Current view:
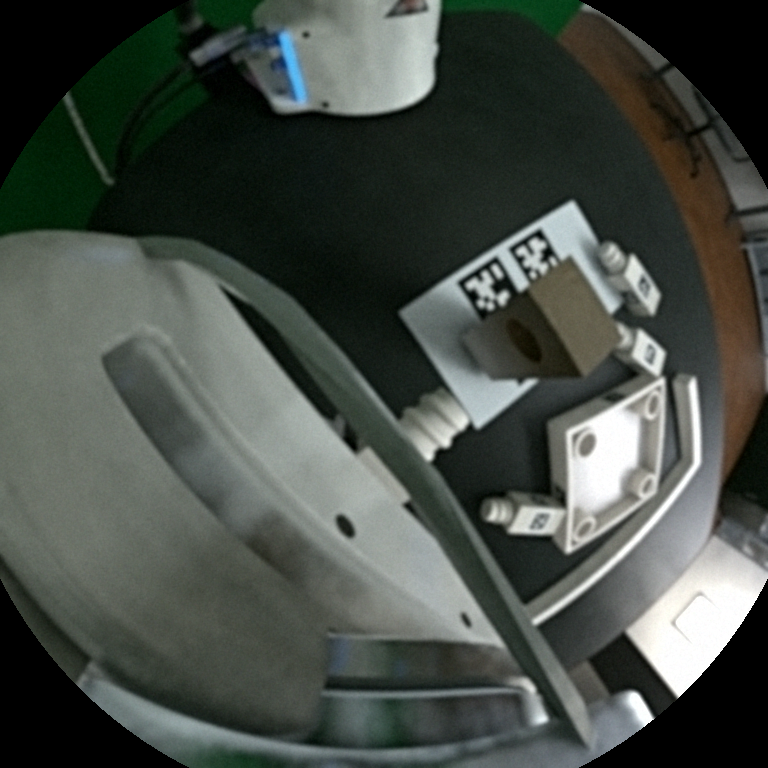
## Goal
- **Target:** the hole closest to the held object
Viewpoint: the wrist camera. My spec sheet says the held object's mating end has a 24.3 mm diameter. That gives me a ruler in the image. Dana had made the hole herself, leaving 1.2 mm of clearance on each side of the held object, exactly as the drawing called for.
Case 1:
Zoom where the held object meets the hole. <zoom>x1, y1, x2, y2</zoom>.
<zoom>310, 180, 670, 540</zoom>
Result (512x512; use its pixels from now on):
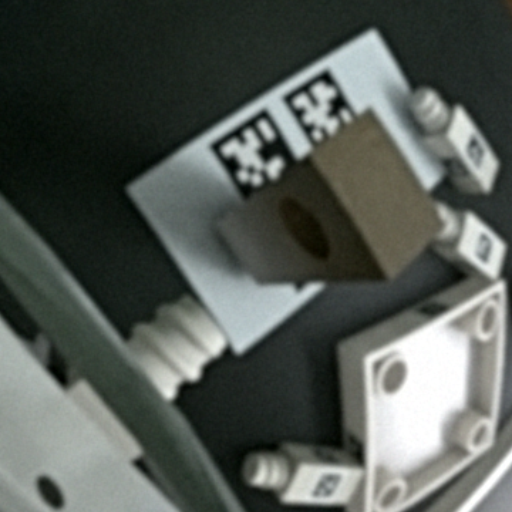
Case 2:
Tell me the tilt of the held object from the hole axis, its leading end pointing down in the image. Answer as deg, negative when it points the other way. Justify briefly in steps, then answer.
Leading end at (206, 319)
30 mm back along its center line: (130, 379)
If it were straight, that would be at (128, 375)
The difference has a component of 4.7 px down in the image
At about 3.2 px/mm, that's 4.7 / 3.2 = 1.5 mm
Its back end leans asin(1.5 / 30) = 3° that way, so its leading end points up in the image
Final answer: -3
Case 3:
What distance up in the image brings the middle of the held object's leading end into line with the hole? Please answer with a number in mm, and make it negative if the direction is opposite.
3.6
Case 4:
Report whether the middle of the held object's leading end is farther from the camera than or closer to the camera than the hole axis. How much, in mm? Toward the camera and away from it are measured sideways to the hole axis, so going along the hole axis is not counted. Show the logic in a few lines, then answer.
Leading end at (206, 319), hole at (304, 229)
Gap along the axis ≈ 47.7 mm
Pushed straight in, it lands at (317, 232)
Its miss has a component of 8.7 px closer to the camera
Scale that way ≈ 1.2 px/mm
Offset = 8.7 / 1.2 = 7.2 mm
Final answer: Closer, 7.2 mm
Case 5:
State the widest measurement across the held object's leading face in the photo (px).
63 px
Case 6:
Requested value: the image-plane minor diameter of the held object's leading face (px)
8 px
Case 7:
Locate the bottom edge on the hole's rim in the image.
(327, 260)
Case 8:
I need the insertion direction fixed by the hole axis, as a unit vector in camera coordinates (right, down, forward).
[0.81, -0.59, -0.04]
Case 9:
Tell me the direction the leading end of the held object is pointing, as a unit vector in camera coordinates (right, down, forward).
[0.78, -0.62, -0.01]
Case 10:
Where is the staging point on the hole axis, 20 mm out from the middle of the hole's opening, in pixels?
(262, 262)
